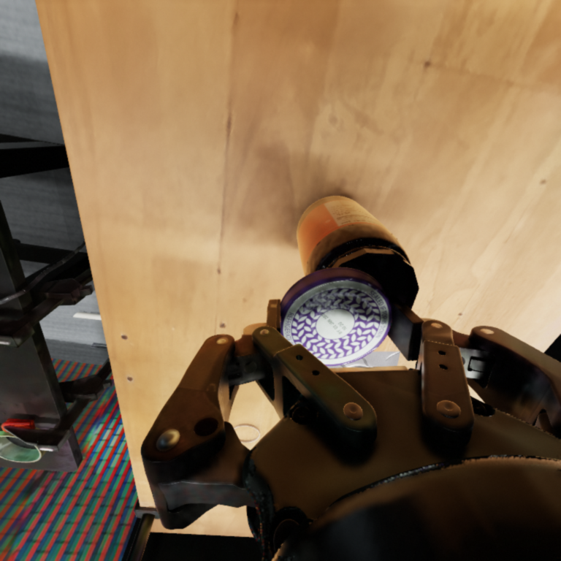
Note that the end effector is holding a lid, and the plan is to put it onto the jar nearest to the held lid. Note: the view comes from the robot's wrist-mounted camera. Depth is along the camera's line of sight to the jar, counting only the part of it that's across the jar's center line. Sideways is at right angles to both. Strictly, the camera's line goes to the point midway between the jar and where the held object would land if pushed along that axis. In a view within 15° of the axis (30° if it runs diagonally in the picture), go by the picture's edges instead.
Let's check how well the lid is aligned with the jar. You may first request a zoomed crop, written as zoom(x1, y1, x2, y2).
zoom(160, 130, 480, 450)
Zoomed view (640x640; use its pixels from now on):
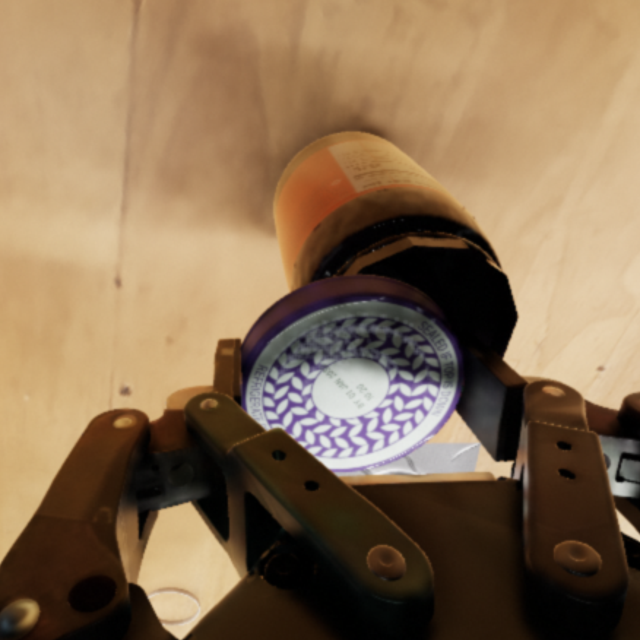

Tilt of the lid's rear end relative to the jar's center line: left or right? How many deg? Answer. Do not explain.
0.9° right
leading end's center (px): [344, 371]
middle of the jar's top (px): [417, 334]
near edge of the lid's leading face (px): [303, 284]
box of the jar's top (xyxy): [321, 245, 517, 408]
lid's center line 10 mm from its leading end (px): [351, 392]
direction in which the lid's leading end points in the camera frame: [-0.03, -0.49, 0.87]
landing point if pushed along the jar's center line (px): [340, 358]
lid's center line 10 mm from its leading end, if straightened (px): [351, 392]
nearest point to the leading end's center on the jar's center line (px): [425, 347]
